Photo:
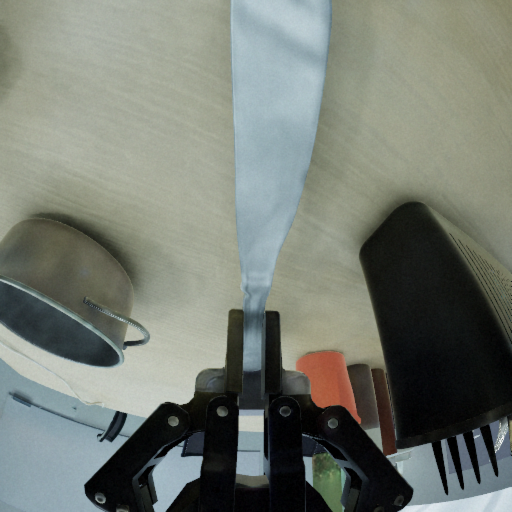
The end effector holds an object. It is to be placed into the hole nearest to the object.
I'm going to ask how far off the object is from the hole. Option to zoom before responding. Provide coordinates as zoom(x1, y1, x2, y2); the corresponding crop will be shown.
zoom(190, 300, 290, 400)
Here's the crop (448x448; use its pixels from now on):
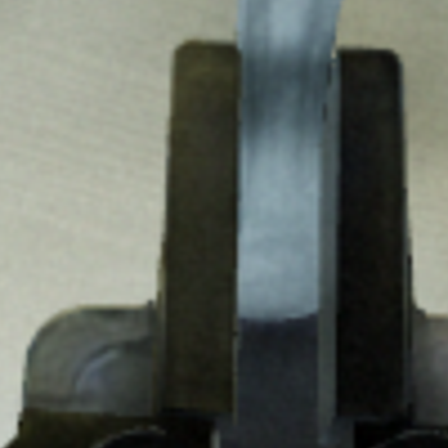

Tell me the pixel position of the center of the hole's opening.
(296, 323)

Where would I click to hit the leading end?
(266, 314)

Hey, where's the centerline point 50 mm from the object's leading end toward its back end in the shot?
(276, 199)

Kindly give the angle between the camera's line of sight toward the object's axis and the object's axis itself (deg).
17.3 deg

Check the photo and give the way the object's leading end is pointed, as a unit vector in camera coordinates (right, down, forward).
[-0.05, 0.67, 0.74]

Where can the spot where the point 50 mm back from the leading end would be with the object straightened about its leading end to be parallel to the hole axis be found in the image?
(289, 200)

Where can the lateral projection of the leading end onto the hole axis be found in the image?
(297, 318)

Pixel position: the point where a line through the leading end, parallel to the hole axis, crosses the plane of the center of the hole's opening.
(265, 318)

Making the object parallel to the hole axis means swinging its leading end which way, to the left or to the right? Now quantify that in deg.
left, 1.8 deg

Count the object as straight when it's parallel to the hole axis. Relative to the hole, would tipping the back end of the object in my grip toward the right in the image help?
Yes
